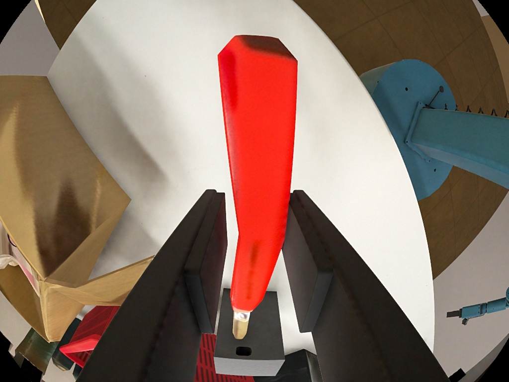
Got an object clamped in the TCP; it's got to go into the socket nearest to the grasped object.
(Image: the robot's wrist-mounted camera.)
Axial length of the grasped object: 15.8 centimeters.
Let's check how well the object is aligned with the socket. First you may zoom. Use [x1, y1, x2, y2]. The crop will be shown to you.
[200, 260, 300, 360]
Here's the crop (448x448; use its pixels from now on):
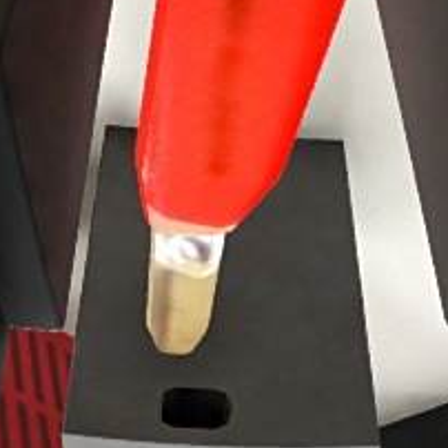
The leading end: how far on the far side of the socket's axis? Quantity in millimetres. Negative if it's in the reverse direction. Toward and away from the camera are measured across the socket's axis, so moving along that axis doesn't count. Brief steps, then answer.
Leading end at (174, 343), socket at (195, 408)
Gap along the axis ≈ 16.8 mm
Pushed straight in, it lands at (170, 386)
Its miss has a component of 18.5 px farther from the camera
Scale that way ≈ 4.94 px/mm
Offset = 18.5 / 4.94 = 3.7 mm
=> 3.7
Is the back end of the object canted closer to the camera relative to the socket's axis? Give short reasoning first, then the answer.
If it were straight, the object would be seen about 29° from end-on
It's seen about 24° from end-on
Its back end leans 29 - 24 = 5° closer to the camera, so its leading end points farther from the camera
=> Yes
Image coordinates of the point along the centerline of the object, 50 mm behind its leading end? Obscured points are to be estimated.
(187, 172)
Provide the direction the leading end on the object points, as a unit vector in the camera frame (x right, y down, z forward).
[-0.08, 0.90, 0.42]
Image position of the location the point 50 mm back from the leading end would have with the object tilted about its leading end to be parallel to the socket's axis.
(195, 146)
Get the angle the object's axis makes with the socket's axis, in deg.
5°
